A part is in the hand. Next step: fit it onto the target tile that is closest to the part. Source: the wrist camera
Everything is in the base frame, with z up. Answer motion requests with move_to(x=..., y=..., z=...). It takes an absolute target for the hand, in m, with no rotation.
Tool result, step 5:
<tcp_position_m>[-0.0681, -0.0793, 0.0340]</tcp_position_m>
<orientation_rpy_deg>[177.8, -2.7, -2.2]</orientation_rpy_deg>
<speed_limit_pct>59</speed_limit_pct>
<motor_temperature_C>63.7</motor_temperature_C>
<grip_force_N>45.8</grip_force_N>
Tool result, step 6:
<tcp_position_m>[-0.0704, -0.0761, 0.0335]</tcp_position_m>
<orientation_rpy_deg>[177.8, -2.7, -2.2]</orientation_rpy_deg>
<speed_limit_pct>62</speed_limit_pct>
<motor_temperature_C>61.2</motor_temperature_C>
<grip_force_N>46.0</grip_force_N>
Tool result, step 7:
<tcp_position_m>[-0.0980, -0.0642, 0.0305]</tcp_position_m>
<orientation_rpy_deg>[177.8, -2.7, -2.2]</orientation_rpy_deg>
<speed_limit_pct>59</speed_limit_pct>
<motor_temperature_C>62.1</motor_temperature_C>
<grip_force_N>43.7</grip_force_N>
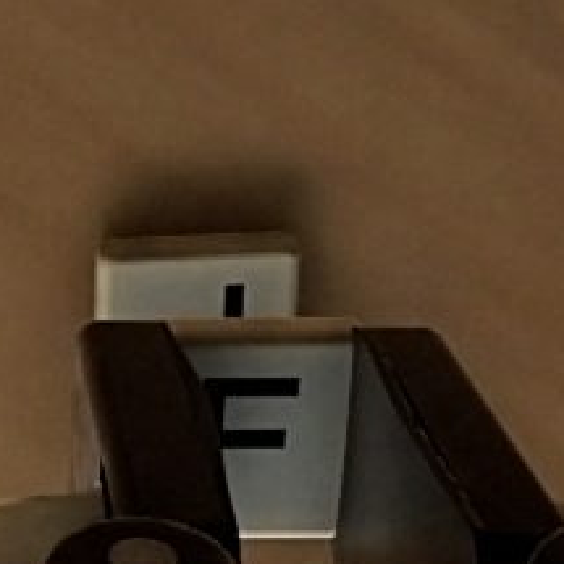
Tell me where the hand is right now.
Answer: [-0.0980, -0.0642, 0.0305]

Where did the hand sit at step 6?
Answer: [-0.0704, -0.0761, 0.0335]

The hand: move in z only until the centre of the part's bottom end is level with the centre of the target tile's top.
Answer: move_to(x=-0.0980, y=-0.0642, z=0.0071)
